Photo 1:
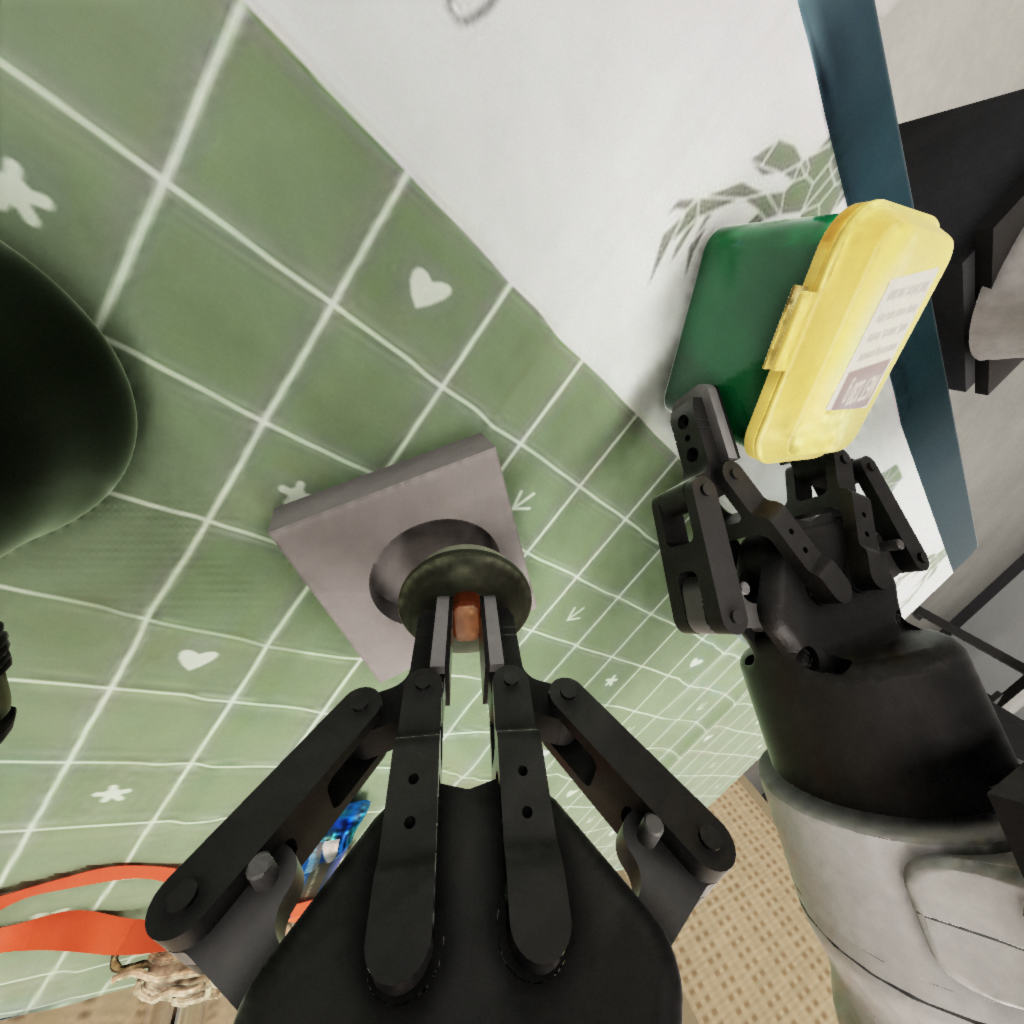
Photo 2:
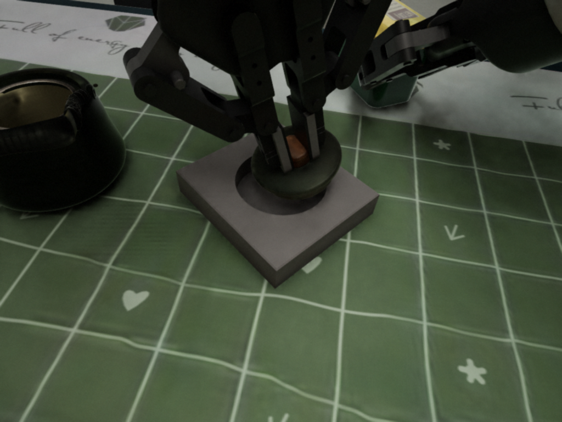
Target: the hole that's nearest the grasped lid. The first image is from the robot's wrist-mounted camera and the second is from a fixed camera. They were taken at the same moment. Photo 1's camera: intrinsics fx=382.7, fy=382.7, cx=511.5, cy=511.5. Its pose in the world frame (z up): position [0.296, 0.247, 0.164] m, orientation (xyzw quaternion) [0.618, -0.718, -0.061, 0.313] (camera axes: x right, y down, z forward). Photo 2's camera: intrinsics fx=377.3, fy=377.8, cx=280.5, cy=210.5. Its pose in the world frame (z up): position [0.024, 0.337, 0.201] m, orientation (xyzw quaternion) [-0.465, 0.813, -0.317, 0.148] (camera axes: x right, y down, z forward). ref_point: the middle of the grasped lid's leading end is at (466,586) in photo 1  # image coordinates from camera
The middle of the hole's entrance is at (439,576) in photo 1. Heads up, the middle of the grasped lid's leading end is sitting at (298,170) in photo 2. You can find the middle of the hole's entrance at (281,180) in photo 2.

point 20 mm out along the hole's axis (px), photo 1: (449,604)
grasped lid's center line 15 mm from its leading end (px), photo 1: (466,609)
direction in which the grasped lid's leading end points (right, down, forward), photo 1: [-0.11, -0.49, 0.87]
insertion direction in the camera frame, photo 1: [-0.37, -0.47, 0.80]
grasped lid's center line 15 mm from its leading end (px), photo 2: (294,155)
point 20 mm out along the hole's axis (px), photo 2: (283,157)
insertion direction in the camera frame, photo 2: [-0.05, 0.65, 0.76]
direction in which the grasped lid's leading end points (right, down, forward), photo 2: [0.20, 0.55, 0.81]
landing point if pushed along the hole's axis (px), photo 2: (297,178)
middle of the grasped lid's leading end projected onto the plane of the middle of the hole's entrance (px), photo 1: (461,576)
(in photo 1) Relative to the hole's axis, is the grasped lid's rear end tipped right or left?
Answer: left
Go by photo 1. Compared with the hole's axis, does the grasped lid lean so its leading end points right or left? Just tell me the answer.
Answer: right
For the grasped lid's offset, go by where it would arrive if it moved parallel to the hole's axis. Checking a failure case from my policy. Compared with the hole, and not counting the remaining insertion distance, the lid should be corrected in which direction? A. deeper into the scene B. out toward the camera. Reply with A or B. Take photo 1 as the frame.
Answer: B
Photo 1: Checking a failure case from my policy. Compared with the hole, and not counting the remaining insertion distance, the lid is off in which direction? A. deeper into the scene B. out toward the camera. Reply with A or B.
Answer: A
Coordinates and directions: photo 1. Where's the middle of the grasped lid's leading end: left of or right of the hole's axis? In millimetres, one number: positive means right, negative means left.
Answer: 9.8
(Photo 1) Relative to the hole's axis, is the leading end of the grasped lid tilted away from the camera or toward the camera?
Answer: away
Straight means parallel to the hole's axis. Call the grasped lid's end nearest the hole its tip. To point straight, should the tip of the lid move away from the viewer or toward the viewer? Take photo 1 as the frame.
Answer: toward
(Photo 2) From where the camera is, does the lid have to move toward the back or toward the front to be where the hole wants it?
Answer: front
